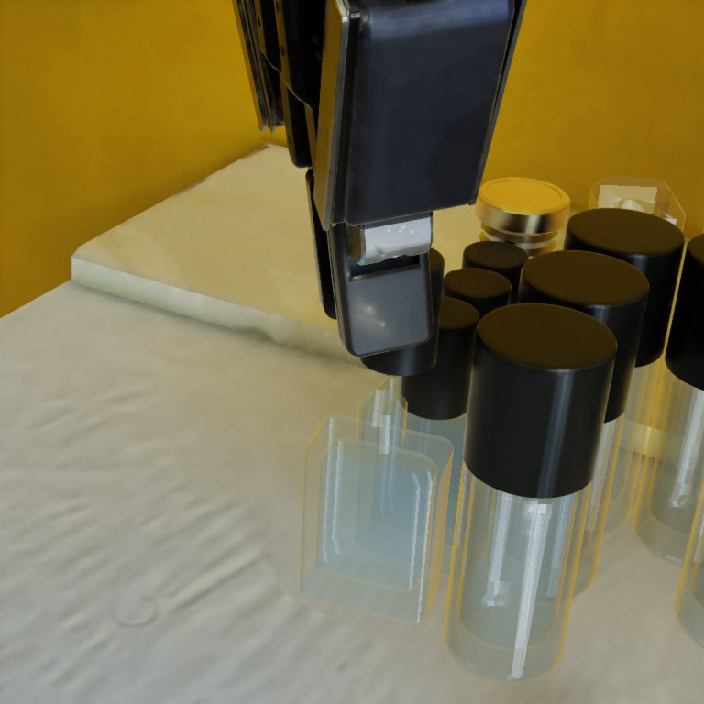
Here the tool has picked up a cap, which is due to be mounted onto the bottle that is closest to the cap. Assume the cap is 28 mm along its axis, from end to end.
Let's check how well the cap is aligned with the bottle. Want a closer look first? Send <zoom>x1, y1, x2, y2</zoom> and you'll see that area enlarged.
<zoom>300, 310, 430, 440</zoom>
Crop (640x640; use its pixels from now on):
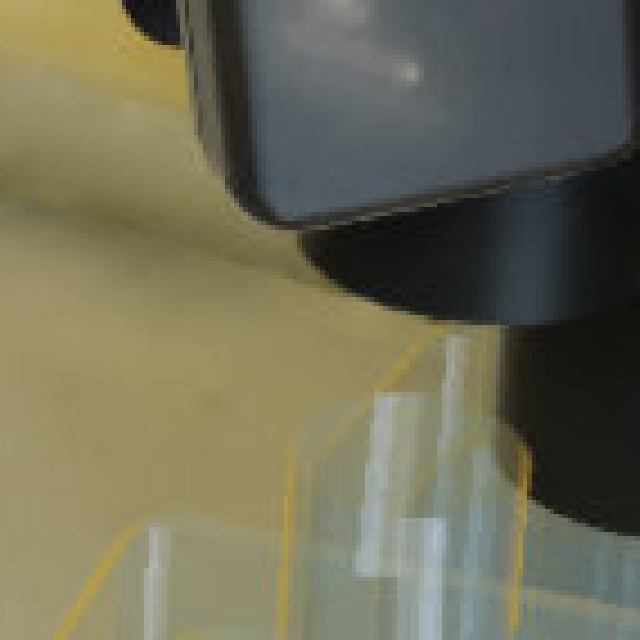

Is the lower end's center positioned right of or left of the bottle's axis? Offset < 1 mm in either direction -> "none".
Right

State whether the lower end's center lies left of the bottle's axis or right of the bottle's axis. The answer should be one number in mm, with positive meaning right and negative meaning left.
2.9

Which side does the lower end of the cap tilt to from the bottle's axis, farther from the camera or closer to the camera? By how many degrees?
2° closer

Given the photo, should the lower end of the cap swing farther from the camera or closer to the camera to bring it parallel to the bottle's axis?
Farther

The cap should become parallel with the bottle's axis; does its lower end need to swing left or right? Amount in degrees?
0°

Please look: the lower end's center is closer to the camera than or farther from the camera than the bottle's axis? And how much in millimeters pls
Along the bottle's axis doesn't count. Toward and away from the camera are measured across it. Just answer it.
1.9 mm farther

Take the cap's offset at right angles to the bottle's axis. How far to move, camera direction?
1.9 mm toward the camera.

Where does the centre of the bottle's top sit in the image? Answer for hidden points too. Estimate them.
(409, 454)

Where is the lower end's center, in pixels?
(482, 235)

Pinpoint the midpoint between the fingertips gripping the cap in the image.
(374, 78)

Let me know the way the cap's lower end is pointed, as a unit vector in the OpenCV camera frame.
[-0.05, 0.89, 0.45]

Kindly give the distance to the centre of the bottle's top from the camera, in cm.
31.5 cm

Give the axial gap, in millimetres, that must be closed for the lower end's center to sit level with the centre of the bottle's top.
12.2 mm

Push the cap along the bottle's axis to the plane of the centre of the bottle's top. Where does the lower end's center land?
(466, 439)
